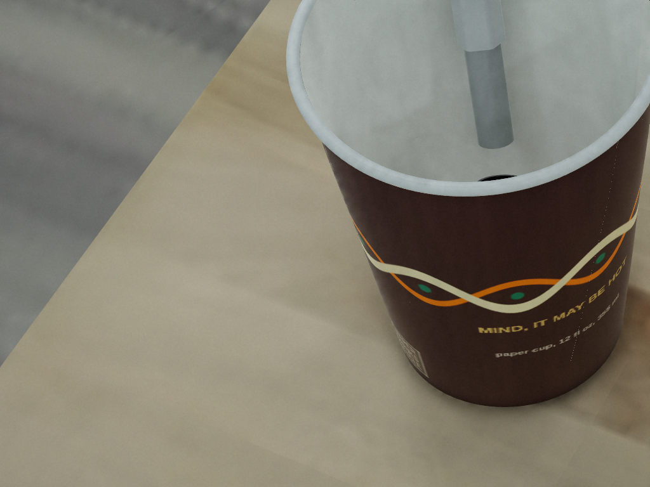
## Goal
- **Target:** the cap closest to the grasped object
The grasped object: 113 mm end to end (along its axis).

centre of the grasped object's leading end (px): (496, 140)
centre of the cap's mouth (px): (499, 182)
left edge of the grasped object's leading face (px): (477, 142)
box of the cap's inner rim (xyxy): [478, 175, 520, 189]
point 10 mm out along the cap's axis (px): (496, 144)
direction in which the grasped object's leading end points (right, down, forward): [0.16, 0.86, 0.49]
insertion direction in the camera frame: [0.10, 0.93, 0.34]
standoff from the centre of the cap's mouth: 11.7 mm
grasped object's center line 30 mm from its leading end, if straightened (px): (486, 21)
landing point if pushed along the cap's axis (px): (499, 185)
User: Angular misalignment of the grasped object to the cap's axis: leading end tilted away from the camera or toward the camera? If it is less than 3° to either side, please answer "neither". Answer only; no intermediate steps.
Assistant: away
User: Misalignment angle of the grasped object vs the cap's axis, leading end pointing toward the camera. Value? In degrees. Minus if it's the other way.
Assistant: -10
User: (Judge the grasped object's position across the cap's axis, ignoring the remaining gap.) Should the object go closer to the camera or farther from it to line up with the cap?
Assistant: Farther
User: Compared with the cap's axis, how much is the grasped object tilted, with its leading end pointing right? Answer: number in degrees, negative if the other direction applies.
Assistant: 3
